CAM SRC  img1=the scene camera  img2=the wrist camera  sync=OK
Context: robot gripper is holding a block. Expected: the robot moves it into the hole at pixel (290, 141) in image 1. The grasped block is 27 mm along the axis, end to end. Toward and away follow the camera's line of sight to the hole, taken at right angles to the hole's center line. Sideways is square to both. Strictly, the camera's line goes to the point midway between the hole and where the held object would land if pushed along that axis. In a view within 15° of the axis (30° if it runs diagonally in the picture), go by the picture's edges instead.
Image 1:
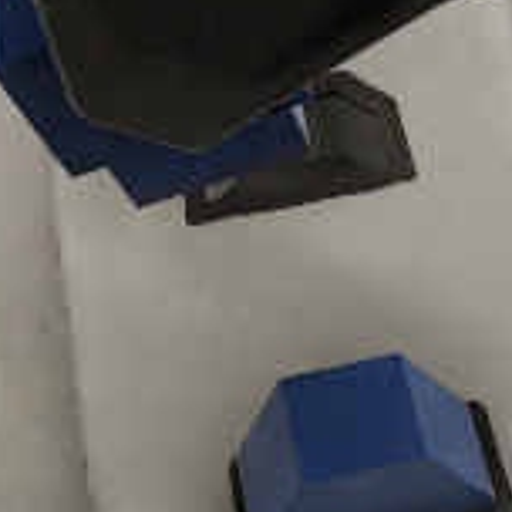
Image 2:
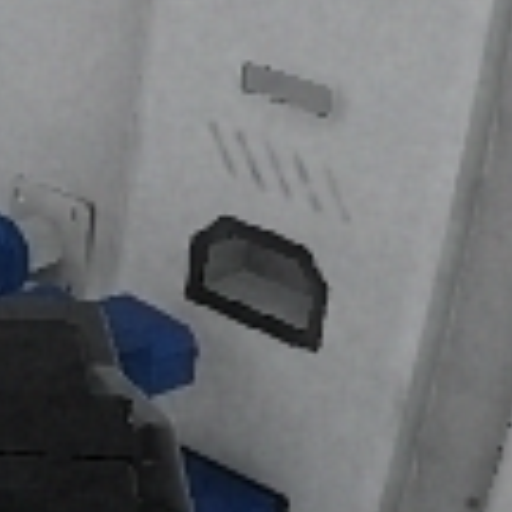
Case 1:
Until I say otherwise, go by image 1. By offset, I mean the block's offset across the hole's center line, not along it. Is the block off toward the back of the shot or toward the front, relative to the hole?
Toward the front

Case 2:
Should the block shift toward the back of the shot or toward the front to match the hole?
Toward the back

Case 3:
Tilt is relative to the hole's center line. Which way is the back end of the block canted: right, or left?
It's canted left.

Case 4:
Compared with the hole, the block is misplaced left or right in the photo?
Left

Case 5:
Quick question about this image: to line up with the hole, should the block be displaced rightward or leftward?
It should be displaced rightward.

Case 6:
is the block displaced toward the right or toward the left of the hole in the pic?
toward the left
